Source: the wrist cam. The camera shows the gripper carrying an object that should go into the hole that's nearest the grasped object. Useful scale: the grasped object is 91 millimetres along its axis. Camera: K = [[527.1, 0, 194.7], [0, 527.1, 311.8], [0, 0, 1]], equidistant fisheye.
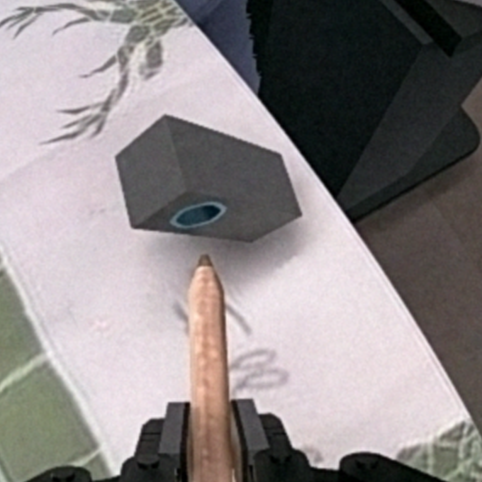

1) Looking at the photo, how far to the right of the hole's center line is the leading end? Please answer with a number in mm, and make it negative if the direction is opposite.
-1.7
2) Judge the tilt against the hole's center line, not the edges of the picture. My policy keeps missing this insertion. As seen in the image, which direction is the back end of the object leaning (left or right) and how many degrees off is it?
Left, 11.7 degrees
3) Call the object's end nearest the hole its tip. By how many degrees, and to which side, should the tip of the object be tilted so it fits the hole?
11.7° to the left
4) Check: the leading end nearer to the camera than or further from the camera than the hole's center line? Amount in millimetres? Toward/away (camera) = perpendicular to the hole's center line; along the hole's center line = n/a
11.4 mm nearer
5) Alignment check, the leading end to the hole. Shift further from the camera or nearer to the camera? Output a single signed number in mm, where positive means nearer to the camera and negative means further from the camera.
-11.4
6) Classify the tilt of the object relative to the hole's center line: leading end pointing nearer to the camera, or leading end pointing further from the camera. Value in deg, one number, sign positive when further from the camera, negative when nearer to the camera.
7.7
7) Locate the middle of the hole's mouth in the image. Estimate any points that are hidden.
[198, 215]
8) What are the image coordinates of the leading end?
[204, 255]
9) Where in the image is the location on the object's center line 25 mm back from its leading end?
[207, 326]
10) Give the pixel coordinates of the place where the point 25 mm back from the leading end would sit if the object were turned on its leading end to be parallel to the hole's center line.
[223, 325]
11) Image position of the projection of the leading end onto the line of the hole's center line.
[211, 263]
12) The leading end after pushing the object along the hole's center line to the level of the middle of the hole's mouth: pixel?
[190, 205]
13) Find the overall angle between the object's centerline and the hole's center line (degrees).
14.0
